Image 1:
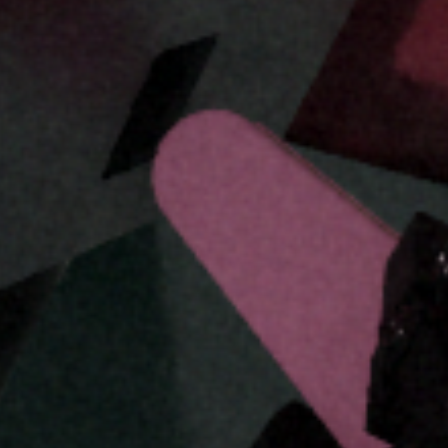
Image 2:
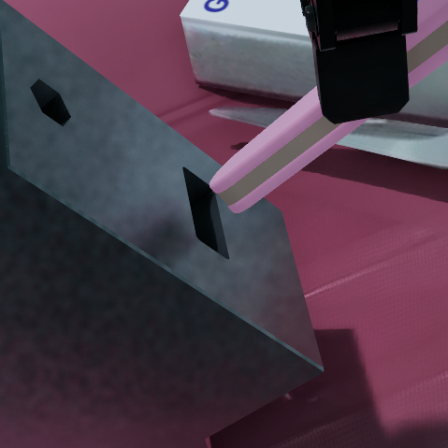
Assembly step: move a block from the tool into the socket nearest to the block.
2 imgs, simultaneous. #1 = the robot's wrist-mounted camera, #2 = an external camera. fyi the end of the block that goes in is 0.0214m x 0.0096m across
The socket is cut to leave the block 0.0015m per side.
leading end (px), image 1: (183, 135)
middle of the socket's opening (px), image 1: (159, 107)
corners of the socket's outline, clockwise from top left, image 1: (157, 53), (221, 31), (161, 157), (98, 182)
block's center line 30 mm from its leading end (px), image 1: (327, 287)
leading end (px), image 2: (221, 196)
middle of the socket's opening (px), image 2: (205, 212)
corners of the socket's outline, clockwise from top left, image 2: (182, 165), (214, 188), (230, 261), (196, 238)
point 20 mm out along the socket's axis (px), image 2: (270, 167)
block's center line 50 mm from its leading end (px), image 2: (388, 65)
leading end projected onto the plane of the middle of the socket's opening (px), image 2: (202, 209)
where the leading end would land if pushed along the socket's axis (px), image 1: (155, 107)
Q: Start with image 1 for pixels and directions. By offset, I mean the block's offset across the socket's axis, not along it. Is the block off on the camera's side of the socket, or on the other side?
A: the camera's side
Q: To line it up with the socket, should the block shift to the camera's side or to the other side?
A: the other side
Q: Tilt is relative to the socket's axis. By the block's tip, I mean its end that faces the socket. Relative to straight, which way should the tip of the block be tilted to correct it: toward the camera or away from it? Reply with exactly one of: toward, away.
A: toward
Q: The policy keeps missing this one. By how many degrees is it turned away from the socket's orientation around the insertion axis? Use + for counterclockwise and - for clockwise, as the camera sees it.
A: -31°
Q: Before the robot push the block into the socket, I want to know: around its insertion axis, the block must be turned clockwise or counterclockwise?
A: Counterclockwise
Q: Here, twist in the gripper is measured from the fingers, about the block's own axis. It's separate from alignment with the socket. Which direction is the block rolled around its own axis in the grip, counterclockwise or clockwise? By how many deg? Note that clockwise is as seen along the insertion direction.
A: clockwise, 19°
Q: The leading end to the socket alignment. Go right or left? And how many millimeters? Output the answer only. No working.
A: right, 0.3 mm
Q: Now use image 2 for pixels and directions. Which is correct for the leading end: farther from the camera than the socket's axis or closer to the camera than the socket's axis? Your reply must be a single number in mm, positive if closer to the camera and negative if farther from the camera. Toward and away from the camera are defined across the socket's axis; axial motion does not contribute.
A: 0.3
